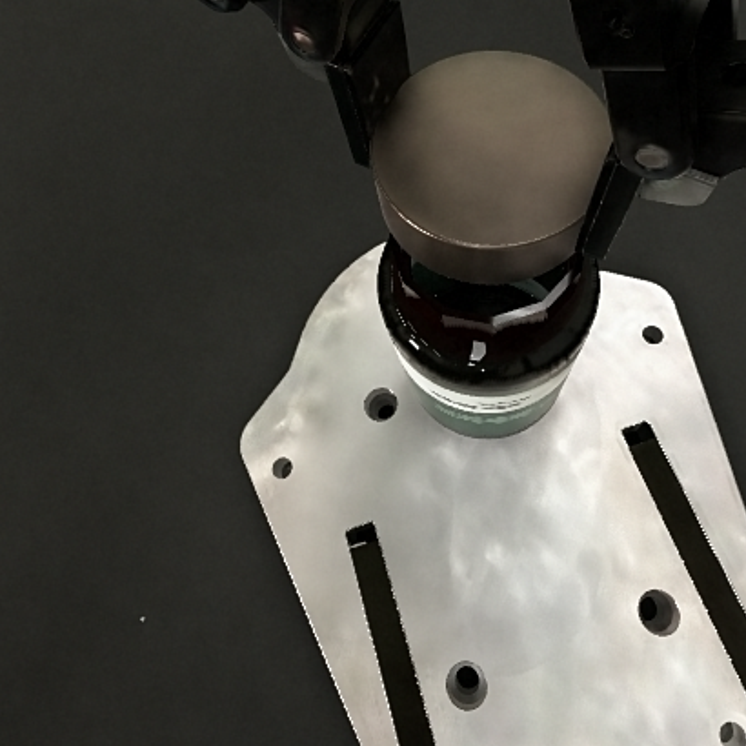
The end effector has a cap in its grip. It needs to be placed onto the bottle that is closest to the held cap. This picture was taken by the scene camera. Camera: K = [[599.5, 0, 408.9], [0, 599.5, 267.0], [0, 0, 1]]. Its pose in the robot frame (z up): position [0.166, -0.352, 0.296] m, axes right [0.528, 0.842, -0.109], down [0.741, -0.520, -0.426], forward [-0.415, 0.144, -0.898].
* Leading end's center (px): (488, 185)
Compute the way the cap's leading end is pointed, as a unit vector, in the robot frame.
[-0.01, -0.03, -1.00]
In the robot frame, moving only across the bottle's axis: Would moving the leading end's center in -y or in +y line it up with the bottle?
-y
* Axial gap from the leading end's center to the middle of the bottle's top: 3 mm
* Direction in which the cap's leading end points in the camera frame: [0.07, 0.44, 0.90]
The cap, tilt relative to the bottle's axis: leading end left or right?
Left
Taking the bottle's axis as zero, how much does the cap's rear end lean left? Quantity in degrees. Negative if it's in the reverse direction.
-2
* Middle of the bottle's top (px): (486, 231)
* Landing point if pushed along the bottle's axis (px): (488, 191)
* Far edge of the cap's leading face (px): (489, 99)
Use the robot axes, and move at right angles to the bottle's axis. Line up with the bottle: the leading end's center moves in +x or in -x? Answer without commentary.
+x
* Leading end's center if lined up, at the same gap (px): (487, 225)
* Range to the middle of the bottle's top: 14.8 cm
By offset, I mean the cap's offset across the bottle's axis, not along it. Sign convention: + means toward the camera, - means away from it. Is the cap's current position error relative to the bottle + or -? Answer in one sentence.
The error is -.
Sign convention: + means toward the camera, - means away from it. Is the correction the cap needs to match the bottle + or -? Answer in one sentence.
The correction is +.
